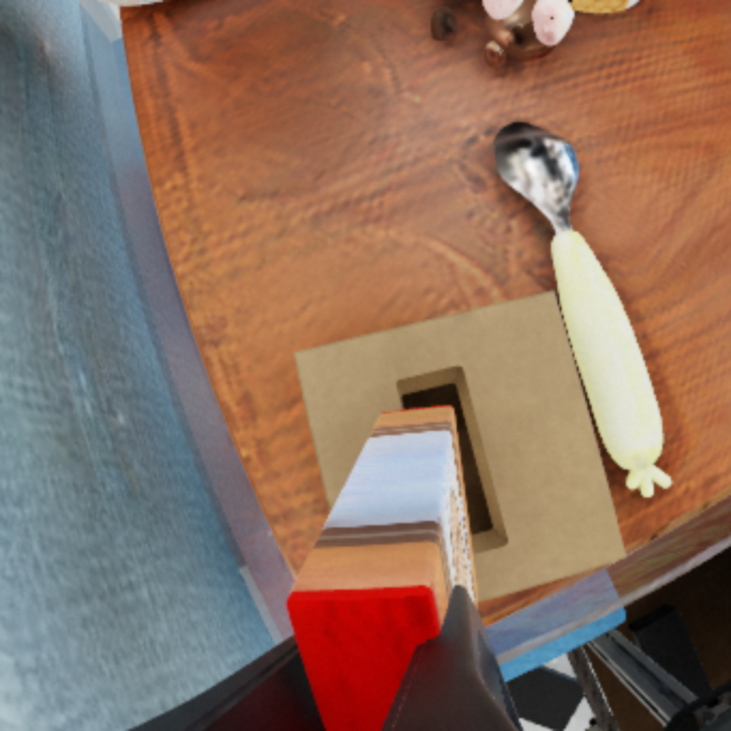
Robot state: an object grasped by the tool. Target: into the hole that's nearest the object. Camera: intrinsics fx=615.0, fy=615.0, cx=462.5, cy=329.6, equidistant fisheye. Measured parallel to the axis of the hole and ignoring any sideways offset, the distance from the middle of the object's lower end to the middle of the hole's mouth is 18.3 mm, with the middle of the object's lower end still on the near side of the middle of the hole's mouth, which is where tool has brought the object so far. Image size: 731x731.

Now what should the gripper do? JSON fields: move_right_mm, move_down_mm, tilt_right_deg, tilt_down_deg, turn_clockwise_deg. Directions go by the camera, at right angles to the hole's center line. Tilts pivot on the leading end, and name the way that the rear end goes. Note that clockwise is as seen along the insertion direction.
{"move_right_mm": 5.6, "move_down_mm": -9.7, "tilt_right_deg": 4, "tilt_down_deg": -21, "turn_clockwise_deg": -7}
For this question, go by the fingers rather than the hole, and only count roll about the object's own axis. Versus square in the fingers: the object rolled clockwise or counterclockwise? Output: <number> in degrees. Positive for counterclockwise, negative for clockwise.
-9.2
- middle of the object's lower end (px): [430, 505]
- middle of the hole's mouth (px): [451, 463]
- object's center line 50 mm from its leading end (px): [410, 634]
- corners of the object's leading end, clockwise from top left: [379, 411], [453, 403], [478, 588], [411, 593]
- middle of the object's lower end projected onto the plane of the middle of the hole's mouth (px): [430, 500]
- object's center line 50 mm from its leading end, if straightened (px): [433, 529]
